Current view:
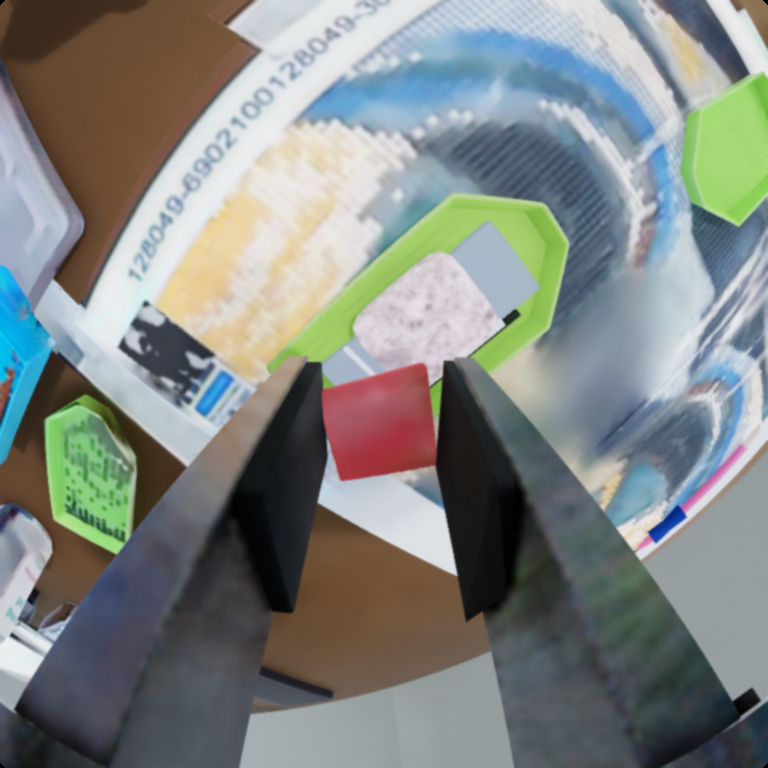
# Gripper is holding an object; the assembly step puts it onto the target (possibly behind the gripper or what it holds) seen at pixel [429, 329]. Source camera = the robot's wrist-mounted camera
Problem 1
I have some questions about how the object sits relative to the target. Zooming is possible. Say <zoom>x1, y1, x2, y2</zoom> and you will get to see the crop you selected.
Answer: <zoom>220, 190, 620, 590</zoom>
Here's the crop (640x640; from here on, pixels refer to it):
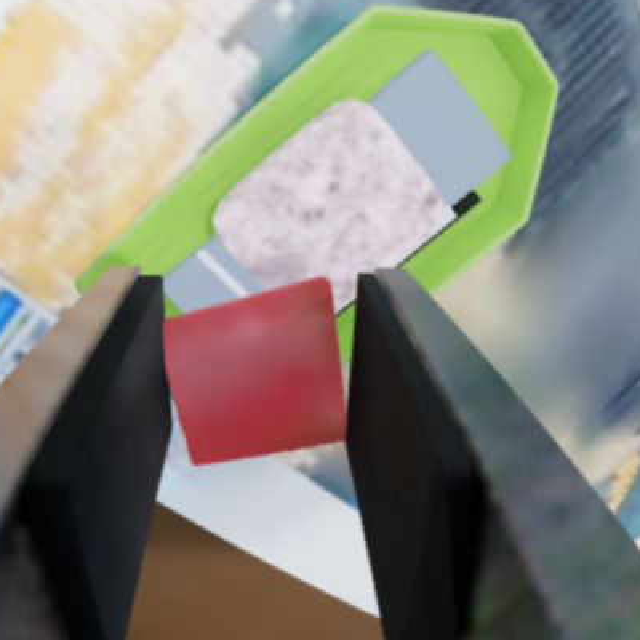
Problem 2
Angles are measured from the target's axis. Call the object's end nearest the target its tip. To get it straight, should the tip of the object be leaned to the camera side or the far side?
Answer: Lean it 6° to the camera side.
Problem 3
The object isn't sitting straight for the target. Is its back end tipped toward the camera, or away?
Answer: Toward
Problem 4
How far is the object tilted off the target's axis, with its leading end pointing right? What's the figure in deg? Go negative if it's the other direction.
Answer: 3
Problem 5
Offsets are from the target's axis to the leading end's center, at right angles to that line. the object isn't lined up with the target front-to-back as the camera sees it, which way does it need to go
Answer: forward, toward the camera
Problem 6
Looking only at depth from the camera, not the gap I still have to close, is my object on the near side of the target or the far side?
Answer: It's on the far side.
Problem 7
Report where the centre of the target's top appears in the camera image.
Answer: (335, 222)
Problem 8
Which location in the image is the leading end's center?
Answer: (255, 374)
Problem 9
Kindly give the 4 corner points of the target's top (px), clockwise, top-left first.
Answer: (209, 226), (359, 99), (451, 221), (313, 331)
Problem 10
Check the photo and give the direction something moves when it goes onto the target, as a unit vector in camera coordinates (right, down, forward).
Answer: [-0.08, -0.46, 0.88]
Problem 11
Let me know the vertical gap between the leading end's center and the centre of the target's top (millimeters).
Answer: 30.6 mm
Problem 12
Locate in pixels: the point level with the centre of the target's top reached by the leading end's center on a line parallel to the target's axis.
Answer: (242, 277)
